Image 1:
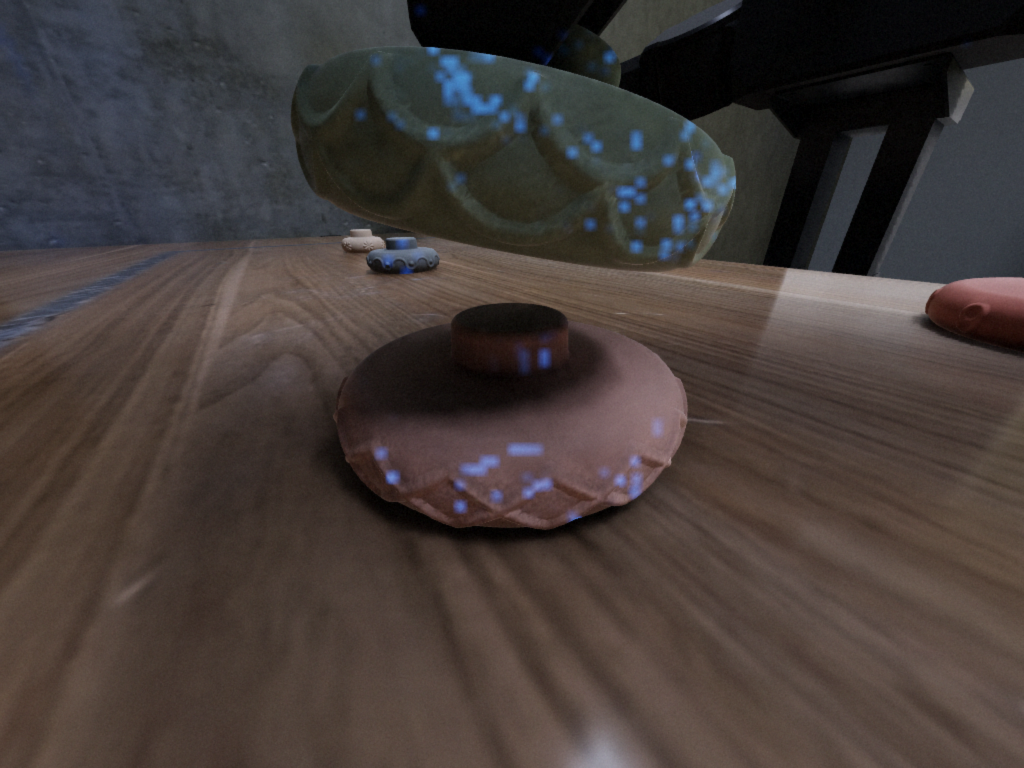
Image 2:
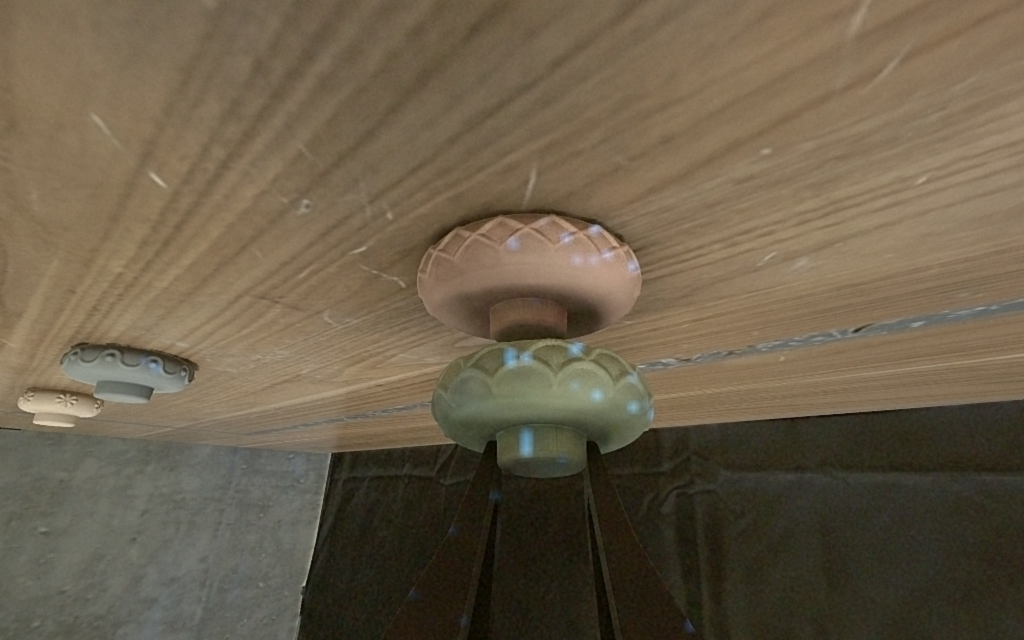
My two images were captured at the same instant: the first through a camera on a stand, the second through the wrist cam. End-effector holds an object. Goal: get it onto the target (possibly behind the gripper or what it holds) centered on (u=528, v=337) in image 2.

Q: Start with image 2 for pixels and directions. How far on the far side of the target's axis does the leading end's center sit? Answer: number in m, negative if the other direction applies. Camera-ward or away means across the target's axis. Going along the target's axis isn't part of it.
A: -0.0006
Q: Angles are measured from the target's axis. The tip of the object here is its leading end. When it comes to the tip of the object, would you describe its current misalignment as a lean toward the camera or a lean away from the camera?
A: Away
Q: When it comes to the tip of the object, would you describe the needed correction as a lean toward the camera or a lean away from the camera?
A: Toward
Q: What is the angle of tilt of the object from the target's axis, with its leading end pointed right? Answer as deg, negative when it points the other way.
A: 0.2
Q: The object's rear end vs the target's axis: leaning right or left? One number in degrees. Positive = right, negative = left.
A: -0.2
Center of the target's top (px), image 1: [509, 315]
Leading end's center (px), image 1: [510, 236]
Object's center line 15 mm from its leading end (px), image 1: [525, 140]
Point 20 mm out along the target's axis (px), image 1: [507, 213]
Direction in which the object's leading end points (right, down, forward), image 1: [-0.17, 0.88, 0.45]
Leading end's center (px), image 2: [540, 384]
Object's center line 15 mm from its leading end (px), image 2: [541, 429]
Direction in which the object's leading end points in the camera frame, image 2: [0.03, -0.84, 0.55]
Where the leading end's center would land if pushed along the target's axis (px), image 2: [539, 337]
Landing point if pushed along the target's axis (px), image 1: [511, 320]
